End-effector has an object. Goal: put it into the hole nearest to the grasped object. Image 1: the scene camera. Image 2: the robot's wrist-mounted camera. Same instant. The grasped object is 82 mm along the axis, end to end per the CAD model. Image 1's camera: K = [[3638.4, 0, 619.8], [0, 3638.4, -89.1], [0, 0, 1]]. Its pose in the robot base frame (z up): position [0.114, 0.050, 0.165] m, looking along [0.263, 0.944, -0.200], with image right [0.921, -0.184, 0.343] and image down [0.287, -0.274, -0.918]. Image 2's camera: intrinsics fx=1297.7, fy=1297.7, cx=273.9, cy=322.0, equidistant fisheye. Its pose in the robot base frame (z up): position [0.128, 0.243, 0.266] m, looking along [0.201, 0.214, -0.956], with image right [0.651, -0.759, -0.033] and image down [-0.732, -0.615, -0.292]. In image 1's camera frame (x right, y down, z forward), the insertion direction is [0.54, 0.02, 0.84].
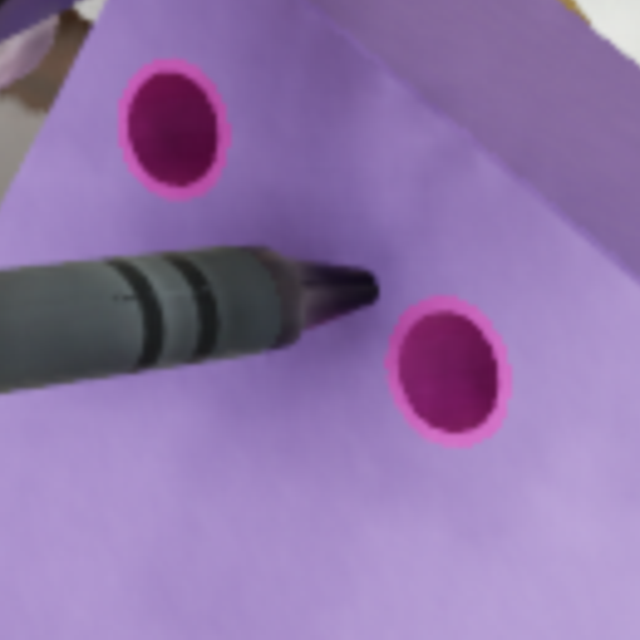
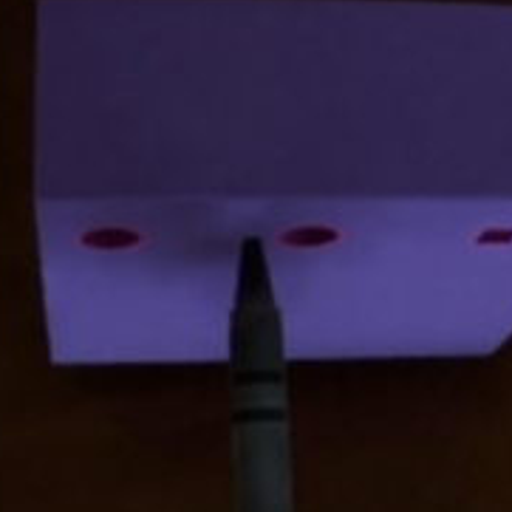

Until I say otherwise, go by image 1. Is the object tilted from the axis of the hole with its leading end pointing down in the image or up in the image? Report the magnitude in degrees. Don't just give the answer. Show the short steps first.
Leading end at [368, 286]
30 mm back along its center line: [91, 325]
If it were straight, that would be at [98, 318]
The difference has a component of 5.7 px down in the image
At about 15.23 px/mm, that's 5.7 / 15.23 = 0.4 mm
Its back end leans asin(0.4 / 30) = 1° that way, so its leading end points up in the image
Final answer: up, 1 degree
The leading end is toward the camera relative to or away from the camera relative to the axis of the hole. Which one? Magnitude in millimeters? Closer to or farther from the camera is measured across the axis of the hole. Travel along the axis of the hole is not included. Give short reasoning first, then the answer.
Image 1: leading end at [368, 286], hole at [448, 373]
Image 2: leading end at [251, 236], hole at [309, 237]
Let g be the gap along the axis, d the offset away from image 1's camera, and s the offset downward in image 1
s ≈ -7.0 mm
In image 1 it looks 4.8 mm out along the axis: 0.58 g + 0.81 d + 0.02 s = 4.8
In image 2 it looks -0.8 mm out along the axis: 0.94 g + 0.19 d + 0.3 s = -0.8
Solving: g = 0.2 mm, d = 6.0 mm
Final answer: away, 6.0 mm
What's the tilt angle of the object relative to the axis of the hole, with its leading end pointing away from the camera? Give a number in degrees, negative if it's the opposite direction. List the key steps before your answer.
Leading end at [368, 286]
30 mm back along its center line: [91, 325]
If it were straight, that would be at [98, 318]
The difference has a component of 7.8 px away from the camera
At about 11.62 px/mm, that's 7.8 / 11.62 = 0.7 mm
Its back end leans asin(0.7 / 30) = 1° that way, so its leading end points toward the camera
Final answer: -1
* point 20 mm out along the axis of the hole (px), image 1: [277, 400]
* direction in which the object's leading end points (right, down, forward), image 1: [0.55, 0.00, 0.83]
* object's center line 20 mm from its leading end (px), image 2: [257, 363]
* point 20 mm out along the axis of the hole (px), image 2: [317, 361]
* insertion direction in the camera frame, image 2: [-0.06, -0.95, 0.29]
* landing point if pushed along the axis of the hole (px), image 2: [251, 235]
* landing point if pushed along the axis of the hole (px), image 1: [370, 286]
